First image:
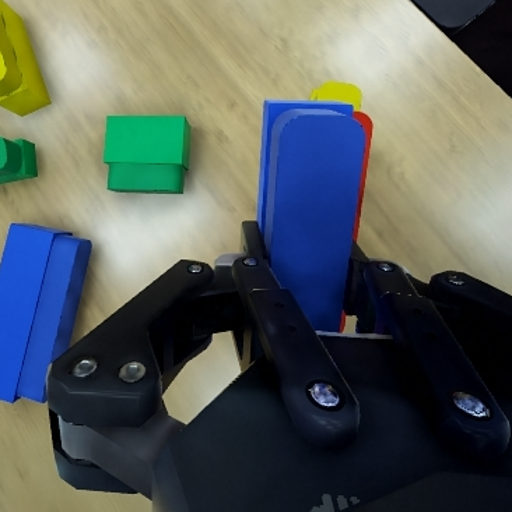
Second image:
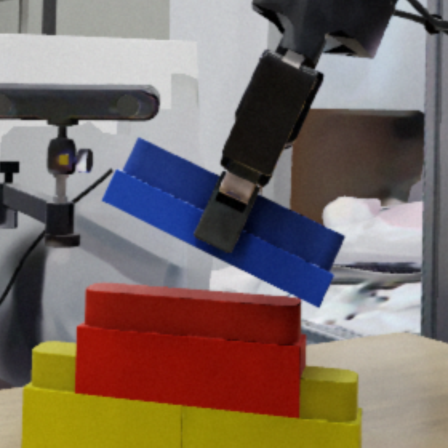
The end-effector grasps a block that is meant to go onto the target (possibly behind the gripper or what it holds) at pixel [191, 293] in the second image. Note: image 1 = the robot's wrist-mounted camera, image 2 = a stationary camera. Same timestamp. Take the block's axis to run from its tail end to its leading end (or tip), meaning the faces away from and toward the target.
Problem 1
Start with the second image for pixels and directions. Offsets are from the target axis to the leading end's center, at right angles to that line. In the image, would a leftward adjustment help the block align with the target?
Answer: Yes
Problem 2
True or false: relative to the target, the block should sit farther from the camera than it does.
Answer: True
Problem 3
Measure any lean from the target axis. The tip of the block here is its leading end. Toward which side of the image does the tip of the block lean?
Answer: Left
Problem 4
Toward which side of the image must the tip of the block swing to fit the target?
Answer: Right
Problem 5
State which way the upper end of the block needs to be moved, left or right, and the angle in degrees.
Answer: Left, 24 degrees
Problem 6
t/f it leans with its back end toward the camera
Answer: false
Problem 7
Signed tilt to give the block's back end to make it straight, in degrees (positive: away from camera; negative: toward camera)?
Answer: -3°
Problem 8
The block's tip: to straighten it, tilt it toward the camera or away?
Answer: Away, by 3°.
